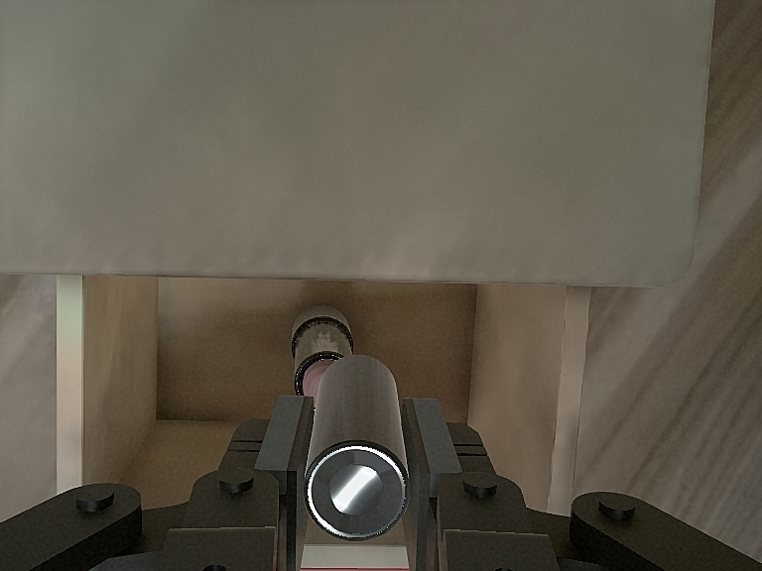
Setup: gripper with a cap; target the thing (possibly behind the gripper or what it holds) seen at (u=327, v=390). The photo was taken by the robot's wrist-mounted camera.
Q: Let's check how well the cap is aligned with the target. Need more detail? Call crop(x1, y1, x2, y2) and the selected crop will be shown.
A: crop(310, 320, 460, 470)
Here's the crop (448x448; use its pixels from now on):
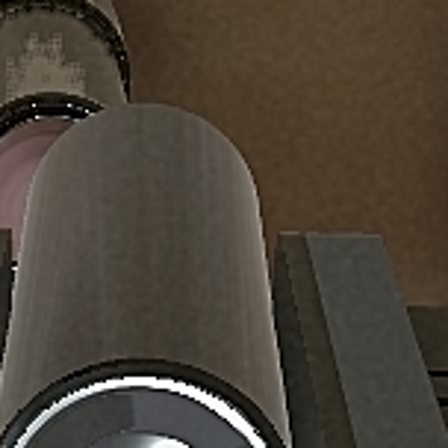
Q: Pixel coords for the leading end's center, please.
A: (142, 216)
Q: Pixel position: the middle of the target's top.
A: (52, 210)
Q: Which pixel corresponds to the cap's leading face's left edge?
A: (27, 233)
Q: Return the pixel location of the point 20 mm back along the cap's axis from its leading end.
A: (142, 300)
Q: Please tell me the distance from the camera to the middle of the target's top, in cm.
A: 19.0 cm
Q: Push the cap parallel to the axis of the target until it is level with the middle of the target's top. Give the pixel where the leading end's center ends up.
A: (141, 213)
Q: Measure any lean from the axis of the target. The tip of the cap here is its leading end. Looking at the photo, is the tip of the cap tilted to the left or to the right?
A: To the right.
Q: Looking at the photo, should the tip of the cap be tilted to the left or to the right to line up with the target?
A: To the left.
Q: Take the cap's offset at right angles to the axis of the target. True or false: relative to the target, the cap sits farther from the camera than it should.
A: True
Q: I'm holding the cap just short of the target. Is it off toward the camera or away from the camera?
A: It's off away from the camera.
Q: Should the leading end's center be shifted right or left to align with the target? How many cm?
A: 0.7 cm left
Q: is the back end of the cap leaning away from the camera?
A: yes
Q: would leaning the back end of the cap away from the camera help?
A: no
